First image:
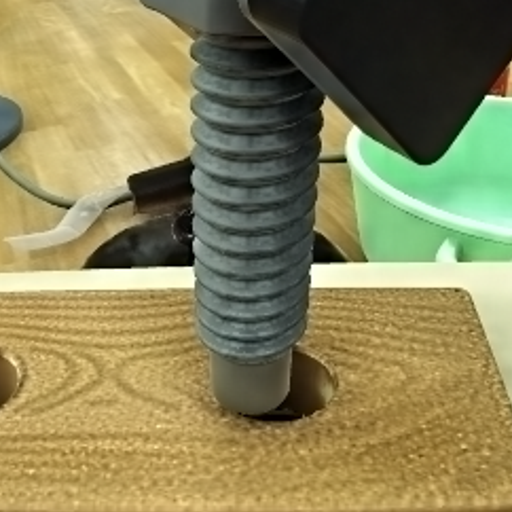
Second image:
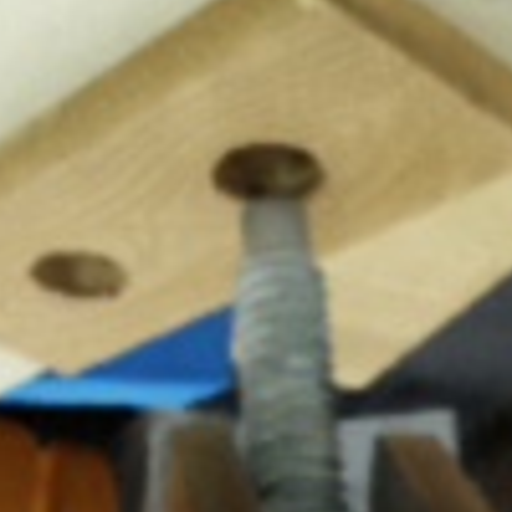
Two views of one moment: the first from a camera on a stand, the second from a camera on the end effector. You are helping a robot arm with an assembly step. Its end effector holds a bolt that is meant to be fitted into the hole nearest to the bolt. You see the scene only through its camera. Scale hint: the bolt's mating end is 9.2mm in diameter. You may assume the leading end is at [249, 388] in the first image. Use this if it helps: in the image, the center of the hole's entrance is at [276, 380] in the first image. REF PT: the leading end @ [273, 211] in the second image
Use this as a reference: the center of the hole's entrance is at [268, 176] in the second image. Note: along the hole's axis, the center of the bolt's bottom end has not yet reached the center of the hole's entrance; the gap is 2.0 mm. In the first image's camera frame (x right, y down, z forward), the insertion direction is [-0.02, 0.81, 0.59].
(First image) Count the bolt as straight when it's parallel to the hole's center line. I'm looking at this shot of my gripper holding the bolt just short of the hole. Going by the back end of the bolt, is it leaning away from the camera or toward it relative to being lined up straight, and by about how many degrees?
Toward the camera, 5°

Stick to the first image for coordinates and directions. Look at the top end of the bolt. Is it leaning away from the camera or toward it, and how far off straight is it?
Toward the camera, 5 degrees

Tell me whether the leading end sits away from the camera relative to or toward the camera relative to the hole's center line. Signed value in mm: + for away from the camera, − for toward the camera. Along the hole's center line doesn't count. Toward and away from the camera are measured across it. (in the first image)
-4.0

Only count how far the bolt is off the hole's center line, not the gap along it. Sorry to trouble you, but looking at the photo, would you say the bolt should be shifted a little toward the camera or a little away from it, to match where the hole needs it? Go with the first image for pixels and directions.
away

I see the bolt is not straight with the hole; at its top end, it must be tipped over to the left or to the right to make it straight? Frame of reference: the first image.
It must be tipped to the left.

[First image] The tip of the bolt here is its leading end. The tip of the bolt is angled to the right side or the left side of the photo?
It is angled to the left side.
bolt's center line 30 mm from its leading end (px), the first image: [256, 135]
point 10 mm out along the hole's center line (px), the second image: [267, 245]
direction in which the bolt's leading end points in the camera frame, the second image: [0.02, -0.87, 0.50]
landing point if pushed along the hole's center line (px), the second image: [273, 198]
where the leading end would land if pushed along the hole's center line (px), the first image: [250, 403]
